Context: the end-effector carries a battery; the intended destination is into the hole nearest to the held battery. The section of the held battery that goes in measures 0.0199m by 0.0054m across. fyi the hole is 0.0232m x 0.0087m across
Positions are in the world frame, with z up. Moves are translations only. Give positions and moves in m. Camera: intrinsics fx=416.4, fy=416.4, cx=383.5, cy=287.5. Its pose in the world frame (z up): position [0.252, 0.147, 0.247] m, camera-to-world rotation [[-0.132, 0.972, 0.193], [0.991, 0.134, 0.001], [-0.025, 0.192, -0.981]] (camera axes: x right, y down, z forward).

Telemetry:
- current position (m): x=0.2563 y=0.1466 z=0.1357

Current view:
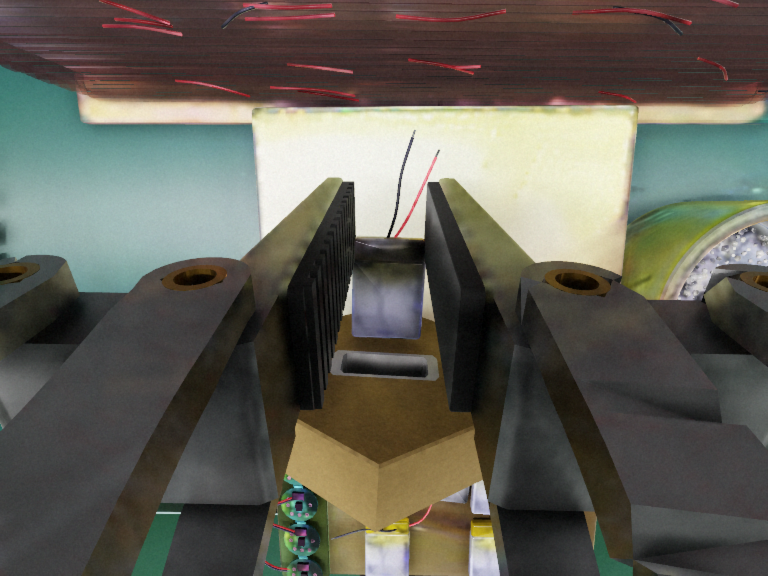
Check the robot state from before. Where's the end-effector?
x=0.2563 y=0.1466 z=0.1357
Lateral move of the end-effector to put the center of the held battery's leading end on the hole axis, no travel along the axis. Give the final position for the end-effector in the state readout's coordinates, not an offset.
x=0.2596 y=0.1470 z=0.1467
